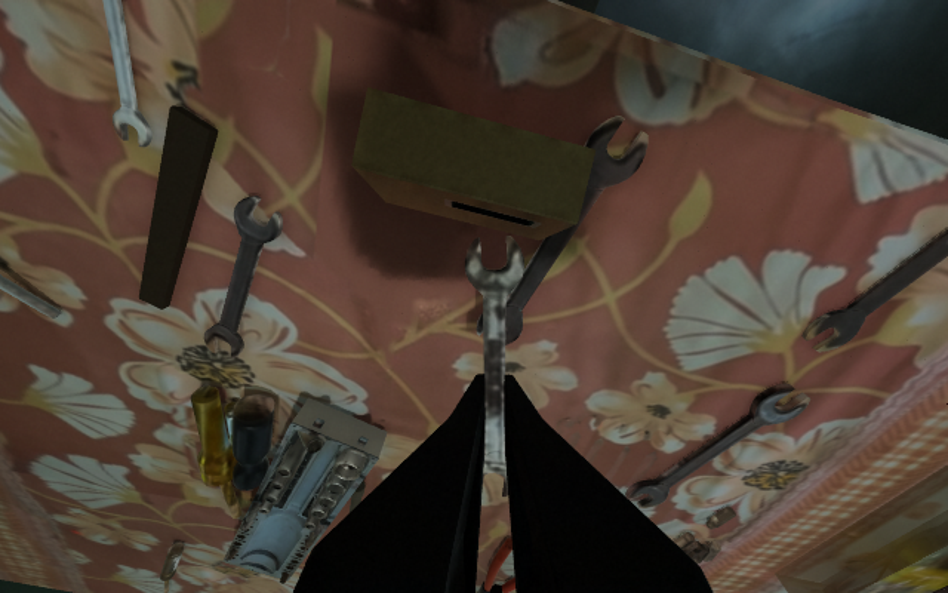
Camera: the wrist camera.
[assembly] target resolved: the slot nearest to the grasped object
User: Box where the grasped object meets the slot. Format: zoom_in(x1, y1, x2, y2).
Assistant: zoom_in(310, 120, 640, 450)
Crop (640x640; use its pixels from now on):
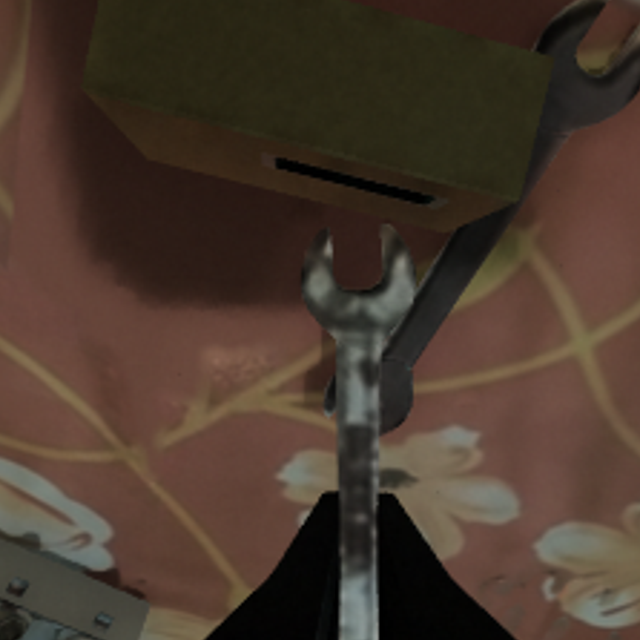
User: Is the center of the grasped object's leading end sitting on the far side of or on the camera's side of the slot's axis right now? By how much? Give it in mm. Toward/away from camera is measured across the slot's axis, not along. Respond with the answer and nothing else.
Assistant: Far side, 11 mm
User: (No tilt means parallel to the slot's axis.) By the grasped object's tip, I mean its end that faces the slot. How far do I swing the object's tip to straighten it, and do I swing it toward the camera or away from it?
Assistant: 11°, away from the camera
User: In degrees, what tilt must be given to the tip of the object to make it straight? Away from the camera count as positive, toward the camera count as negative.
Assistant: +11°
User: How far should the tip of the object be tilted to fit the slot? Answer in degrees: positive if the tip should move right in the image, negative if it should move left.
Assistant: +13°
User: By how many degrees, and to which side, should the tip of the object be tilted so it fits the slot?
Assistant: 13° to the right
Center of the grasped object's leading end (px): (357, 224)
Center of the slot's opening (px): (353, 182)
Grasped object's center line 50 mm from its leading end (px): (356, 496)
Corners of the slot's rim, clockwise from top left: (274, 156), (437, 197), (425, 205), (274, 167)
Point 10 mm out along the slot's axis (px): (338, 248)
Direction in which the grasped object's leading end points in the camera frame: [-0.01, -0.97, -0.23]
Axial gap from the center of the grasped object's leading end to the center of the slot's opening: 4 mm
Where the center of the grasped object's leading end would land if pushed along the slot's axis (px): (363, 199)
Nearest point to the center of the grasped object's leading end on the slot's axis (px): (347, 210)
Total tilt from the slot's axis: 17°
